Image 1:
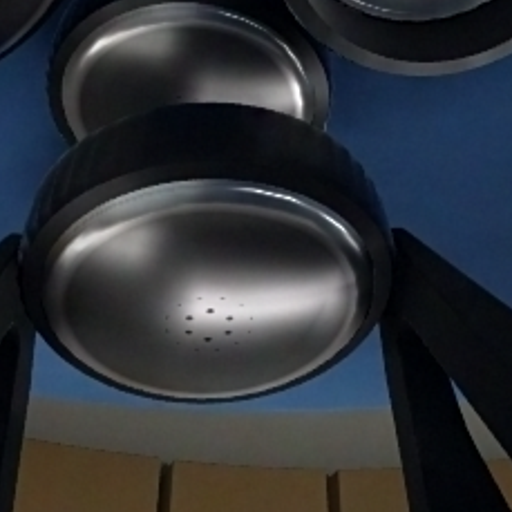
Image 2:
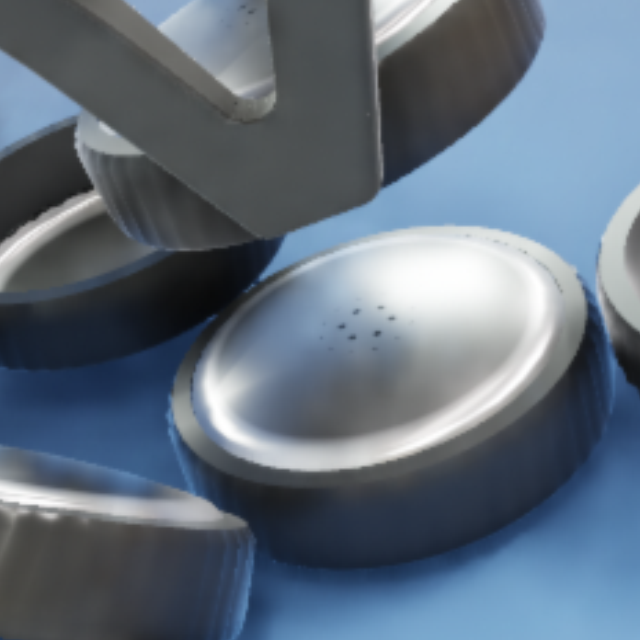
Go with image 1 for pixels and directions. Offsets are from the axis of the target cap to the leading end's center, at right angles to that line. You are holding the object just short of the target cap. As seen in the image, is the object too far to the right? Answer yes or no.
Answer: Yes
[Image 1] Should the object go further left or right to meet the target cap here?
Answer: left
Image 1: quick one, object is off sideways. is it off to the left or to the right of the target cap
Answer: to the right
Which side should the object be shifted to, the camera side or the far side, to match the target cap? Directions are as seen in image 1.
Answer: The camera side, 2 mm.
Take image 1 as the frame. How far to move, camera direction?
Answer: 2 mm toward the camera.
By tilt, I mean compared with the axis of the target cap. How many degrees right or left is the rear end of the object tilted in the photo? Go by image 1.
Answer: 3° right.
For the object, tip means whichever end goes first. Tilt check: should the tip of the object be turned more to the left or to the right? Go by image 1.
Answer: right
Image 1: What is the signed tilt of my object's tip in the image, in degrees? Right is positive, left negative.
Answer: -3°
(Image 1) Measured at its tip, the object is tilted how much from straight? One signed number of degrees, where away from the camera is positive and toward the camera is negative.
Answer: +10°
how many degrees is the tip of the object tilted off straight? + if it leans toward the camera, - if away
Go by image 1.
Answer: -10°
